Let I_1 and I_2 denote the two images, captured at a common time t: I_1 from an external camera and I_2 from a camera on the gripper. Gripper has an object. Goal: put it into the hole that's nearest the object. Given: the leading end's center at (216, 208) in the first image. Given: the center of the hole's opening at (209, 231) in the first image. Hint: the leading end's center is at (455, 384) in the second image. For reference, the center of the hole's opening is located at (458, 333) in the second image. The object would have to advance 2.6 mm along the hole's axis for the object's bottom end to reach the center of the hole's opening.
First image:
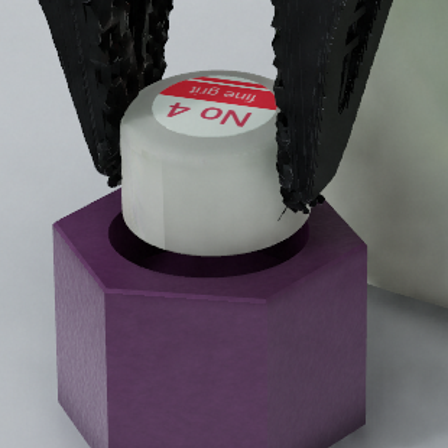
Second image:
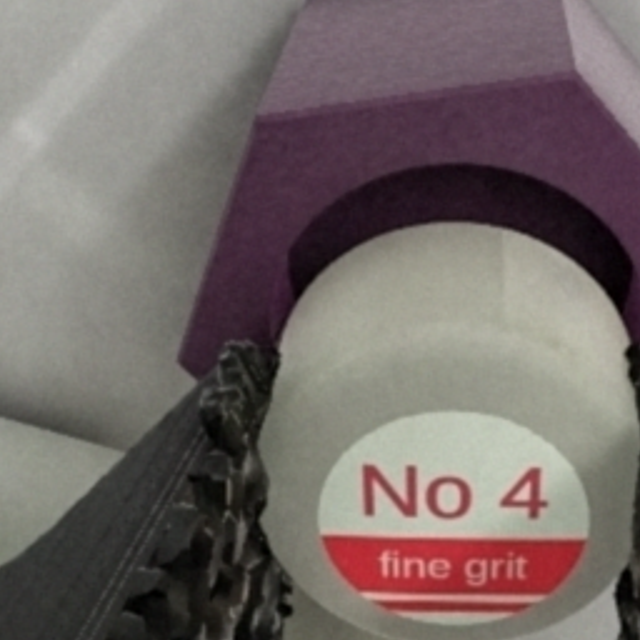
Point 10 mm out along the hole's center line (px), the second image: (456, 403)
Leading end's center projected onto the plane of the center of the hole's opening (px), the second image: (456, 366)
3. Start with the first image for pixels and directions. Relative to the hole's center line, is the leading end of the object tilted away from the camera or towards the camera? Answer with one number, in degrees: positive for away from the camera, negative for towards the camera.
4.2
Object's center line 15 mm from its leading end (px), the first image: (213, 126)
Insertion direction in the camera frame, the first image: [0.00, 0.89, 0.46]
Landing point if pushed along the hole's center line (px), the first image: (217, 222)
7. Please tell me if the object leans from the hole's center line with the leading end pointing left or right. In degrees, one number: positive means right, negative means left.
1.5
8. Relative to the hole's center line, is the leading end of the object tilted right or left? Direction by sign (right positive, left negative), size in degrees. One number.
1.5
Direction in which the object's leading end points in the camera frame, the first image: [0.02, 0.85, 0.52]
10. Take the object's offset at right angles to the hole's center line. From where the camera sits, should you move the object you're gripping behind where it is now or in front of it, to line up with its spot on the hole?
In front
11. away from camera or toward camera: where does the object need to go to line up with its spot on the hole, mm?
toward camera, 3 mm
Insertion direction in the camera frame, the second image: [-0.02, -0.41, 0.91]
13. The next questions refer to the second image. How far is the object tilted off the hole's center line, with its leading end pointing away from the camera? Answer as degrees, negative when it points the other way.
4.5
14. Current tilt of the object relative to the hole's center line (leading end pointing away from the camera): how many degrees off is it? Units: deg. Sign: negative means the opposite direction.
4.5
